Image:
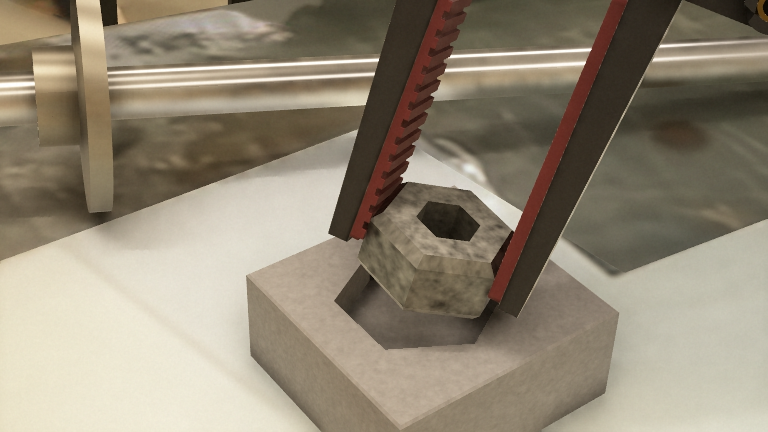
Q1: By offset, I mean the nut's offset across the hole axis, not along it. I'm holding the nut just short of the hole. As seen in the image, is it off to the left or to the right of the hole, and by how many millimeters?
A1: To the right, 1.9 mm

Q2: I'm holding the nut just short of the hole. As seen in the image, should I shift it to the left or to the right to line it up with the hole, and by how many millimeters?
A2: To the left, 1.9 mm

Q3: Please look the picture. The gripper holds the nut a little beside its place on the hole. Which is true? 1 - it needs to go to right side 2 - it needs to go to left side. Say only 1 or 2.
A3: 2

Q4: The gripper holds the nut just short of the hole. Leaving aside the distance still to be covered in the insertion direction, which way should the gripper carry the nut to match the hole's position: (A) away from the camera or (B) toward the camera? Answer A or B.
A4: A

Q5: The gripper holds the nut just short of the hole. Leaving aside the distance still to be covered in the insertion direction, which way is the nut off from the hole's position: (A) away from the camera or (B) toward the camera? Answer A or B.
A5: B

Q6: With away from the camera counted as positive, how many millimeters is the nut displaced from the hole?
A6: -1.4 mm

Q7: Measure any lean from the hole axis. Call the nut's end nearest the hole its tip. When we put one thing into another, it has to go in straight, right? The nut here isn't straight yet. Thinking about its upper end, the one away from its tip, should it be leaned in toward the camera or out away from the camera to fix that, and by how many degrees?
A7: In toward the camera, 2 degrees.

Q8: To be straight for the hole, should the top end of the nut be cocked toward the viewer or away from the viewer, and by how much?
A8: Toward the viewer, 2°

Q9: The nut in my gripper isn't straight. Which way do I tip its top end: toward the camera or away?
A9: Toward the camera.

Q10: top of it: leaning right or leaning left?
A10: right

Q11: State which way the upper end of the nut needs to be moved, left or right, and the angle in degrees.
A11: Left, 13 degrees
